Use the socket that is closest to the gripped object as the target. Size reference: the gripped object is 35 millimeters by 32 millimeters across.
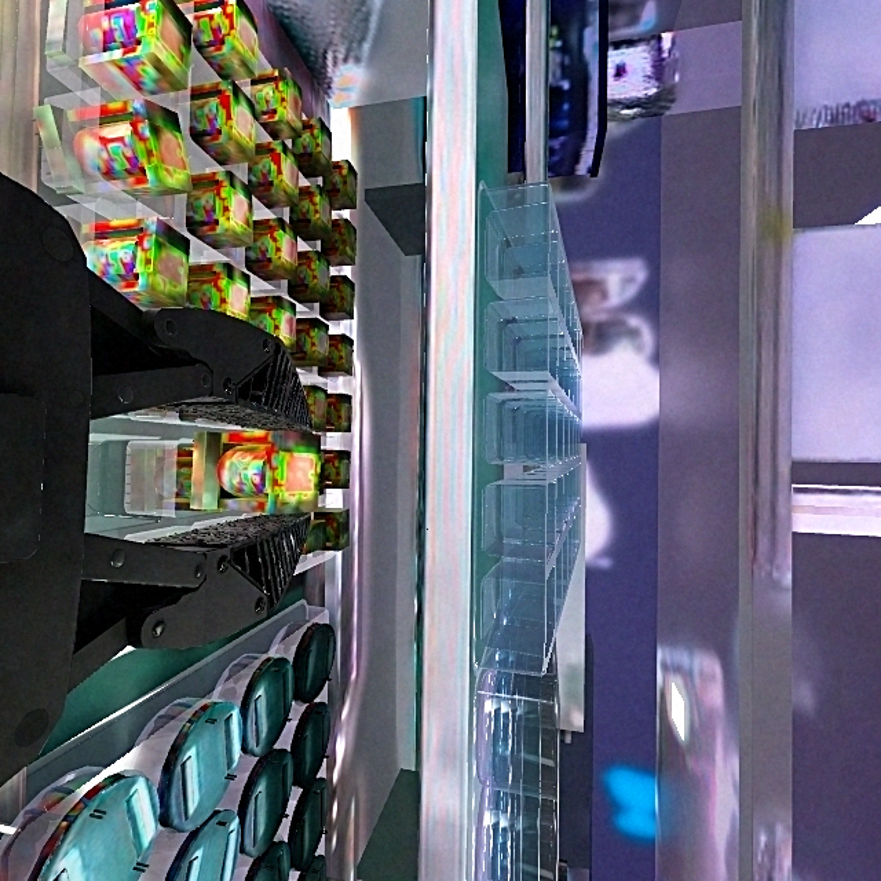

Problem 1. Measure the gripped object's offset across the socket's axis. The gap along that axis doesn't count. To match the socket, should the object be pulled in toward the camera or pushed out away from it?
Pulled in
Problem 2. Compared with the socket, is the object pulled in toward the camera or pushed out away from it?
Pushed out
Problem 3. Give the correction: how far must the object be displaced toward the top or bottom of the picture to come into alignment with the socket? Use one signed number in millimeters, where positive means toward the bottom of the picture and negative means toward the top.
+6.3 mm
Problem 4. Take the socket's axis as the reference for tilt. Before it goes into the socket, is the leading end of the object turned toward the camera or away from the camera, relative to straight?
away
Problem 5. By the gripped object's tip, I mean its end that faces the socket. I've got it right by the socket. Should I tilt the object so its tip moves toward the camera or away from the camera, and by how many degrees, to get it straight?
Tip toward the camera, 20.9°
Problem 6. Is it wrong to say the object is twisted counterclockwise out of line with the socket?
Yes
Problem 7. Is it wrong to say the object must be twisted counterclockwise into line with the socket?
No
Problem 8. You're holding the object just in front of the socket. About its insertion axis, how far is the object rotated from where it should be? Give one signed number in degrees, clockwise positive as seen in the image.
+2.0°
